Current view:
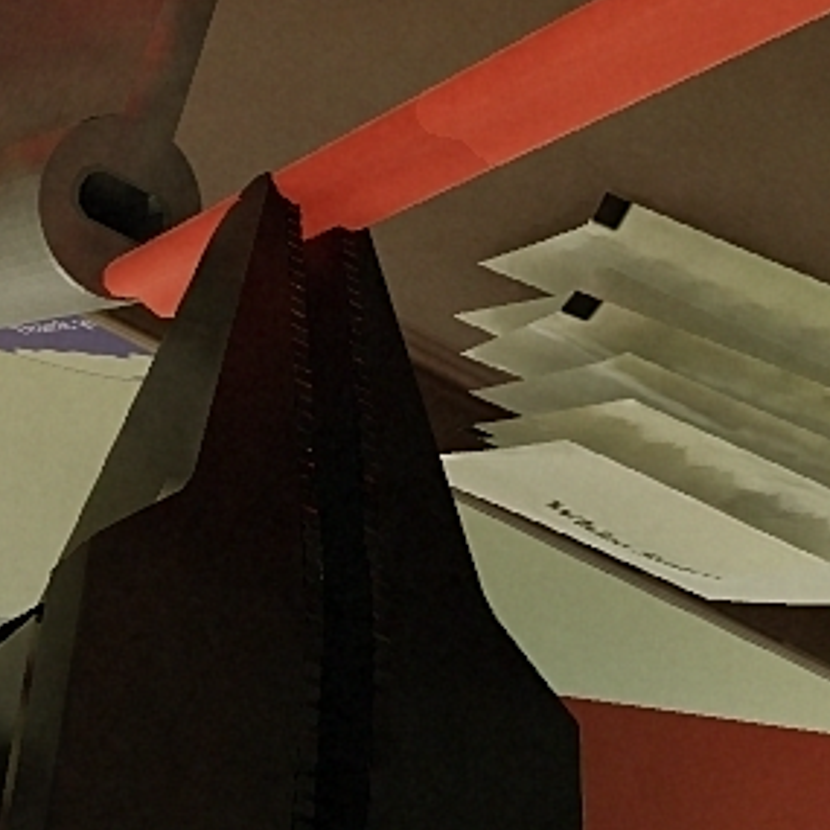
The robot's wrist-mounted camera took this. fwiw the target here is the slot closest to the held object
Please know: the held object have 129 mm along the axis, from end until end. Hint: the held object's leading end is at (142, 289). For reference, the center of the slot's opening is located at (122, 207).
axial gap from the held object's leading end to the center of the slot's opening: 2 mm
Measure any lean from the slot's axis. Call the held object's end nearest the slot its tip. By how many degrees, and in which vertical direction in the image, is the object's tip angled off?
7.2° down
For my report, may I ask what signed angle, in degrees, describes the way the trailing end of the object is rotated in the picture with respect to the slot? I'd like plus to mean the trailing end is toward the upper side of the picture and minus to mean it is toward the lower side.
+7.2°
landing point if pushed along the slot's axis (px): (129, 291)
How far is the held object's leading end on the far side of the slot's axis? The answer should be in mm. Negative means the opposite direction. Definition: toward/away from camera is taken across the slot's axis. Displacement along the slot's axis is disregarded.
-1
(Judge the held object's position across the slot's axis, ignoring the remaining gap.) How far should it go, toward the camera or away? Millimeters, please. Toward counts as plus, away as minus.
-1 mm
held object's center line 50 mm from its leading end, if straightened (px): (575, 203)
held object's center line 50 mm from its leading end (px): (535, 92)
